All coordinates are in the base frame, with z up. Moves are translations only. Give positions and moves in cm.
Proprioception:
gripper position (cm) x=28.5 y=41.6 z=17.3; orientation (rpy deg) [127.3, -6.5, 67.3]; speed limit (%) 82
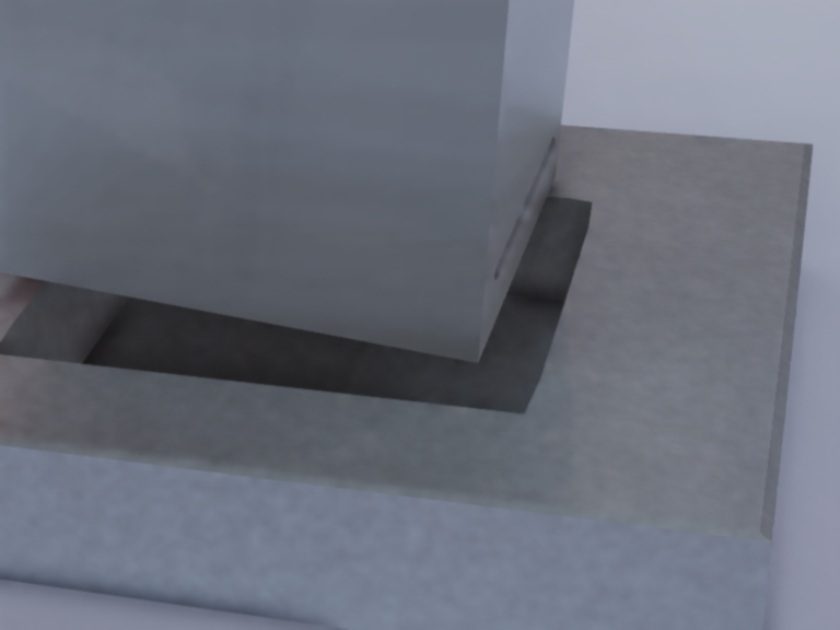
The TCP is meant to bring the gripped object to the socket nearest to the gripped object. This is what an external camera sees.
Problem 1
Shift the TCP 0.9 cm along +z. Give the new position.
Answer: x=28.5 y=41.6 z=18.2
